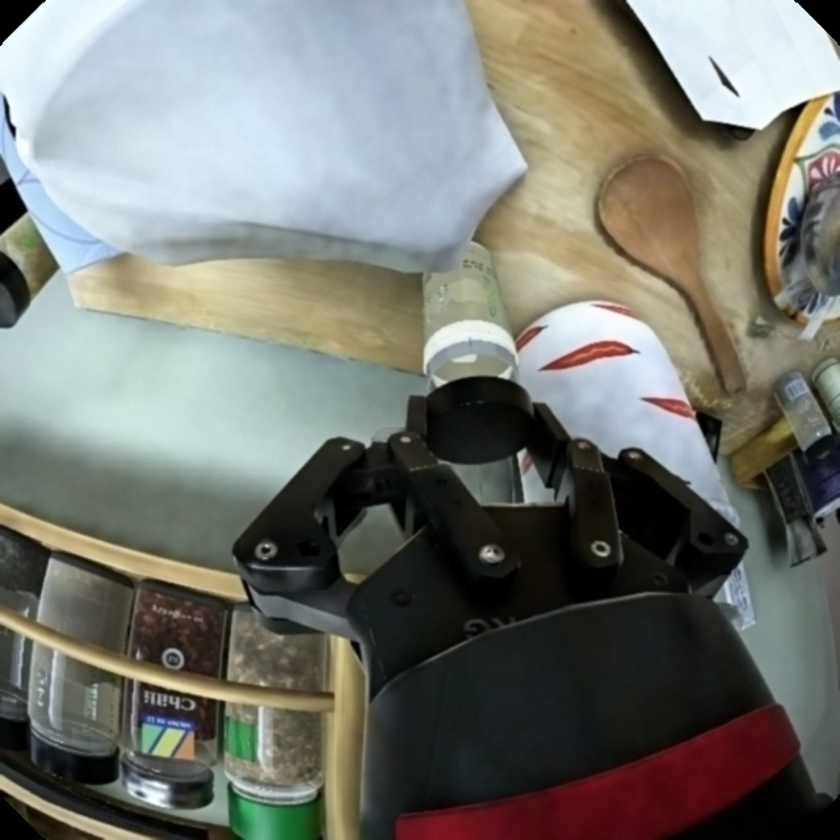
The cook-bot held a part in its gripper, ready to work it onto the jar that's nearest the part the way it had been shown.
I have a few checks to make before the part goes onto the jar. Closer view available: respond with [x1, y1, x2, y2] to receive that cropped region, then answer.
[340, 300, 550, 510]
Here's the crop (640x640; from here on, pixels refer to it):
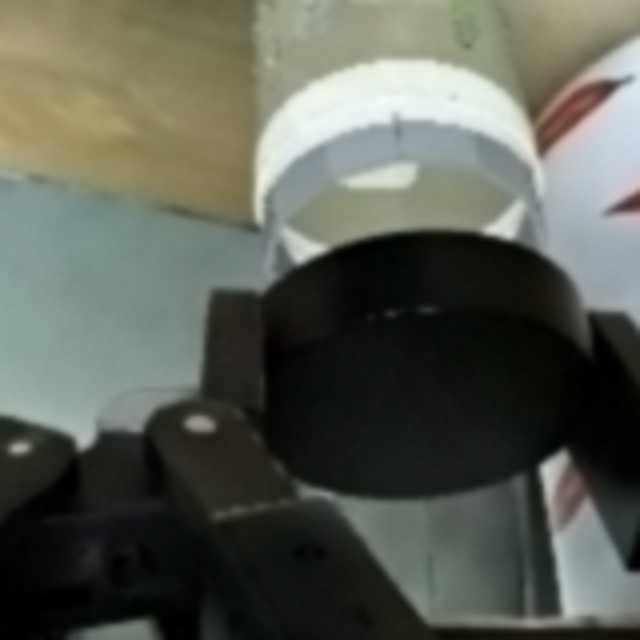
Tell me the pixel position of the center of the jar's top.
[406, 257]
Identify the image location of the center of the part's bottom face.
[414, 342]
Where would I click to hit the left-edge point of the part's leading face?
[242, 362]
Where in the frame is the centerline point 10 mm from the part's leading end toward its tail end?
[421, 399]
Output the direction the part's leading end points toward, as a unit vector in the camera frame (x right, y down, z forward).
[-0.01, -0.82, 0.57]
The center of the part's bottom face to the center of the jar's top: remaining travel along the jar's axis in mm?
17.7 mm
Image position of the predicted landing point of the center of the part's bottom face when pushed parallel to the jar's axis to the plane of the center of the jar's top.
[404, 249]
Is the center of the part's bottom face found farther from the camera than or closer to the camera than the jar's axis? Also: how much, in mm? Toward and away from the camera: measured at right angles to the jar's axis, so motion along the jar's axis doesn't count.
closer, 1.9 mm
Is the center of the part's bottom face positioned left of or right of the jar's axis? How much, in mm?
left, 0.2 mm
